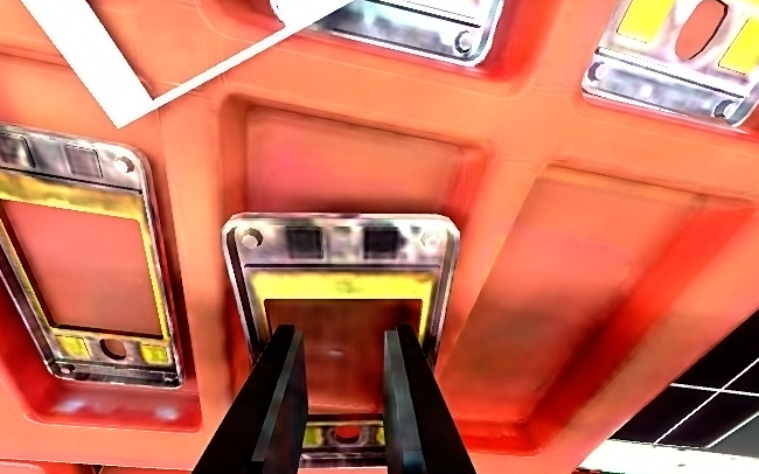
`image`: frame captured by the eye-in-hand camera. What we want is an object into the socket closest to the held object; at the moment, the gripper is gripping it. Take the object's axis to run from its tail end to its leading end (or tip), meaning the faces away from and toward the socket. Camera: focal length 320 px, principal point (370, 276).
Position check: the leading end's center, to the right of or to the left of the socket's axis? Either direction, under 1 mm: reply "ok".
Right
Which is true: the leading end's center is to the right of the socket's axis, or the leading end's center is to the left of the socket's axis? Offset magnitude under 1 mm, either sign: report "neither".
Right
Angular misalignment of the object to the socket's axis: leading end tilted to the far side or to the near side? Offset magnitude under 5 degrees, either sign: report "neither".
neither
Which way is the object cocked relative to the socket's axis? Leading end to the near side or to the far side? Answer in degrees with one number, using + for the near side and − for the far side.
0
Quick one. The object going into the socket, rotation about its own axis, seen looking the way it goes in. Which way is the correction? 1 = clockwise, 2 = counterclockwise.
1
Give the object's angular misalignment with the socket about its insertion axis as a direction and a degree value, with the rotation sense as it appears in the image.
anticlockwise 9 deg
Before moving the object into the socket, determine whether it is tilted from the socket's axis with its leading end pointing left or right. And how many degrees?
0 degrees
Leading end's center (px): (346, 367)
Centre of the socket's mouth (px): (328, 331)
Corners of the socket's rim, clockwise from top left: (209, 88), (496, 145), (384, 444), (235, 434)
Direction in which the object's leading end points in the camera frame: [-0.03, -0.55, 0.84]
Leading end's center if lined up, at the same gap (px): (324, 366)
